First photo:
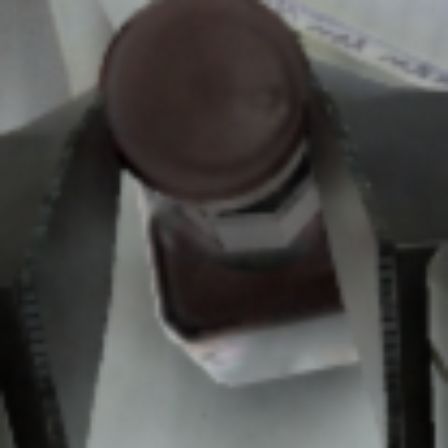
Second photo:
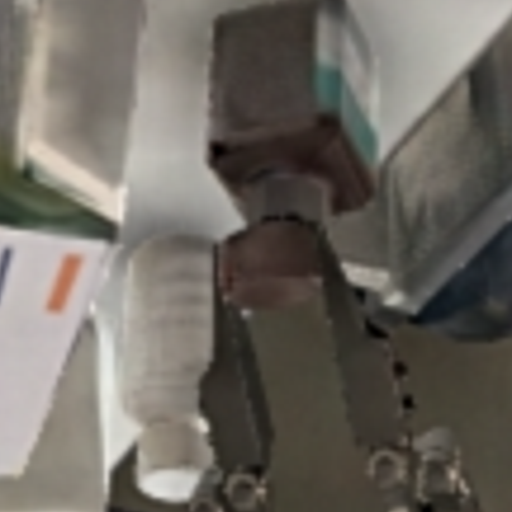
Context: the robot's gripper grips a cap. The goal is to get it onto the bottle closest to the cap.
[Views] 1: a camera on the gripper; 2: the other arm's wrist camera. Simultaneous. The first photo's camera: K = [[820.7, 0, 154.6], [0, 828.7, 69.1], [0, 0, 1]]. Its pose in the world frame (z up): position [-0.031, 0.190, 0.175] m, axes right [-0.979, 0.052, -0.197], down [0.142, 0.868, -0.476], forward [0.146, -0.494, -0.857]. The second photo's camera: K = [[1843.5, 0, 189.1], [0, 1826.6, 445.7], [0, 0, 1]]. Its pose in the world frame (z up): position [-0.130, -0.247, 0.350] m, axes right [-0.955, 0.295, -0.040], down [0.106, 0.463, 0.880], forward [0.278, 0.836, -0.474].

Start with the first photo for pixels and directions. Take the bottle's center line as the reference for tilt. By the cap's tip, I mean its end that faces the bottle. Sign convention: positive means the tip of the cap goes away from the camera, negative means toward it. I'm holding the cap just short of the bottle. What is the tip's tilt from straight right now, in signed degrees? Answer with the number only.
14.6
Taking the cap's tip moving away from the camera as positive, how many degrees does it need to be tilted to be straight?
-14.6°
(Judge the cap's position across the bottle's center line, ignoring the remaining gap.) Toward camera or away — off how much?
5 mm away from the camera.
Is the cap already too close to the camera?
No
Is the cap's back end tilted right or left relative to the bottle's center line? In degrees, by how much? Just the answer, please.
Right, 0.3°
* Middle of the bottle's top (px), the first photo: (244, 152)
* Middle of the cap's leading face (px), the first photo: (212, 113)
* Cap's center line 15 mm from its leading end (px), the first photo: (204, 88)
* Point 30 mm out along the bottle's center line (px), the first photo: (216, 44)
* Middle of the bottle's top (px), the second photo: (288, 237)
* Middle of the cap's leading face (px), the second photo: (270, 241)
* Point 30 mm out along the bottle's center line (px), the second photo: (286, 332)
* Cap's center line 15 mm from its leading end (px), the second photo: (275, 294)
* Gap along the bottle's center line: 0.004 m
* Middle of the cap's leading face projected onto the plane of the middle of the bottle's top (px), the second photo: (270, 229)
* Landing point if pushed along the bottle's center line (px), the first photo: (216, 124)
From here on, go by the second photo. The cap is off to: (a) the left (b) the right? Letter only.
a
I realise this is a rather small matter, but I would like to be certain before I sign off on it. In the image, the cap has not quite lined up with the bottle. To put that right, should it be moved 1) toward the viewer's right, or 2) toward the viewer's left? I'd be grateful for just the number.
1
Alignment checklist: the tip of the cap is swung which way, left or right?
left
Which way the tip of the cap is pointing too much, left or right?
It points too much to the left.
